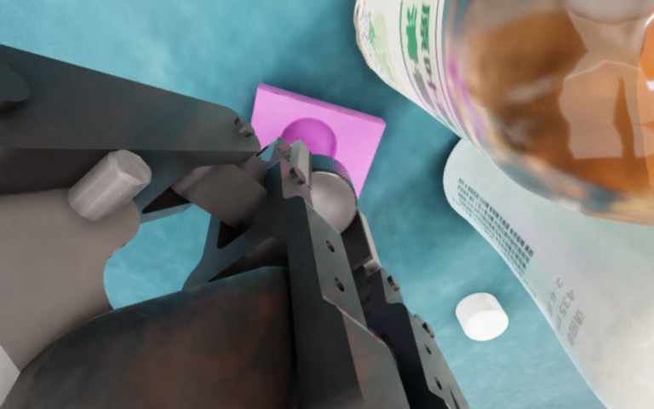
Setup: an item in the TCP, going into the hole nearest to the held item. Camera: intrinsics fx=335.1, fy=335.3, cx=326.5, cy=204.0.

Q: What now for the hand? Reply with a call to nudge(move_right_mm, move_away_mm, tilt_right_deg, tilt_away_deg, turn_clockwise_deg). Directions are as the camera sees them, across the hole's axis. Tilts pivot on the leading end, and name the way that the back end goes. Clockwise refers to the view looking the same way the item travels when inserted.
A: nudge(-3.6, -1.2, -2, 2, 0)
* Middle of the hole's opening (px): [308, 146]
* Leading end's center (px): [316, 188]
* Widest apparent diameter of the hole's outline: 58 px
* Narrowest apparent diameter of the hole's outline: 55 px
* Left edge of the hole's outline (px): [279, 146]
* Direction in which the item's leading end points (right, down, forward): [-0.07, -0.45, 0.89]
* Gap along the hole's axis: 49.4 mm
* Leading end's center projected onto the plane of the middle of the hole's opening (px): [315, 148]
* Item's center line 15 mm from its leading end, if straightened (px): [316, 206]
